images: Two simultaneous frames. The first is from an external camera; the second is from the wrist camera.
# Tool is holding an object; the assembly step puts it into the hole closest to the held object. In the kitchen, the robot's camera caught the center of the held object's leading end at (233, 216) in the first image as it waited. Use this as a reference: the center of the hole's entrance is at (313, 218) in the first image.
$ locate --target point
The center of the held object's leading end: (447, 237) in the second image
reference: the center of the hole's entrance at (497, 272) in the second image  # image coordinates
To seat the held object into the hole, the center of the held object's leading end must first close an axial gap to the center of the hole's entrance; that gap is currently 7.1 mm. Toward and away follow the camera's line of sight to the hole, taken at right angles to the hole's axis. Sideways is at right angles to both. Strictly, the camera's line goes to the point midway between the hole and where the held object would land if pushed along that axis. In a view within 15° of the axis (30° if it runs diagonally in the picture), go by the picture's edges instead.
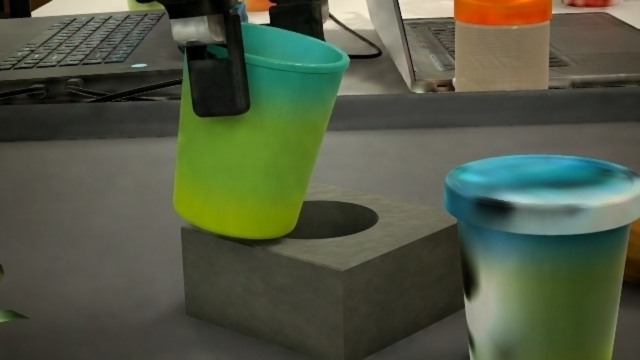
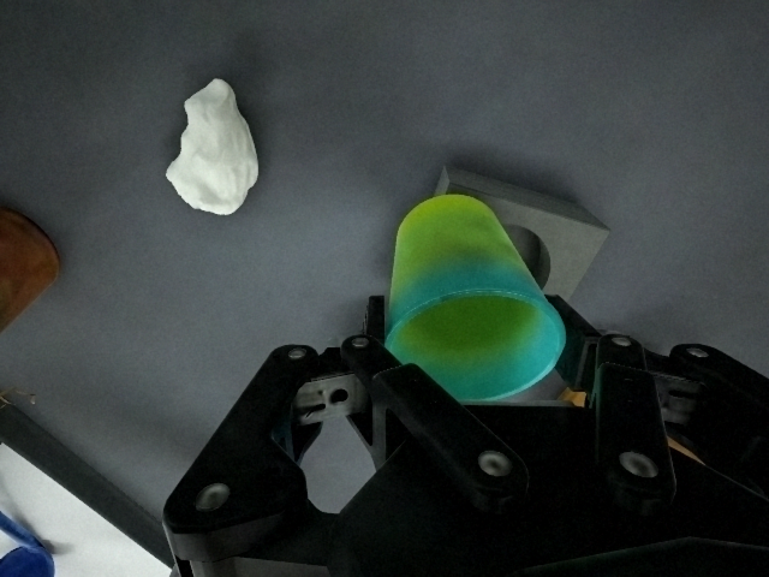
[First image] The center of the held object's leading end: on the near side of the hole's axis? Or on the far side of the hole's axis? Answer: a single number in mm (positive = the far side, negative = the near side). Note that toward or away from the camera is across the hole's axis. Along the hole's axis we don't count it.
-15.5
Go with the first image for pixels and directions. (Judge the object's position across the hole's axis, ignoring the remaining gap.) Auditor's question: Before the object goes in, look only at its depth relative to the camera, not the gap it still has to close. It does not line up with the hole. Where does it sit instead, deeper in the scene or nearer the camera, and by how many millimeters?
Nearer the camera, 15.5 mm
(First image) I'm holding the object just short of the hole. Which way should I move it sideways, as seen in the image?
Right.
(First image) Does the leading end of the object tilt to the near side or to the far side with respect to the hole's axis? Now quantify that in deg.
Far side, 3 degrees
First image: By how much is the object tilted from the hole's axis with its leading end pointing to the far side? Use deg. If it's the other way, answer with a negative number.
+3
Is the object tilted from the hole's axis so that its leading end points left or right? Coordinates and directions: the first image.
Left
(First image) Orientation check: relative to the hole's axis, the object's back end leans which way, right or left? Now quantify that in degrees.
Right, 13 degrees
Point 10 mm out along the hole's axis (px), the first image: (313, 196)
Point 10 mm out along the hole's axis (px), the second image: (501, 280)
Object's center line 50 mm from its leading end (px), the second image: (461, 307)
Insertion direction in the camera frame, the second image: [0.07, -0.49, 0.87]
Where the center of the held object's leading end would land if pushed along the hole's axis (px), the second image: (446, 232)
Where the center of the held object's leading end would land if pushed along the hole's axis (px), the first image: (234, 233)
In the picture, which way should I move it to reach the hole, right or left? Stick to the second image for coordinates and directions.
right
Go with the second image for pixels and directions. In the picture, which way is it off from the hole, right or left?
left
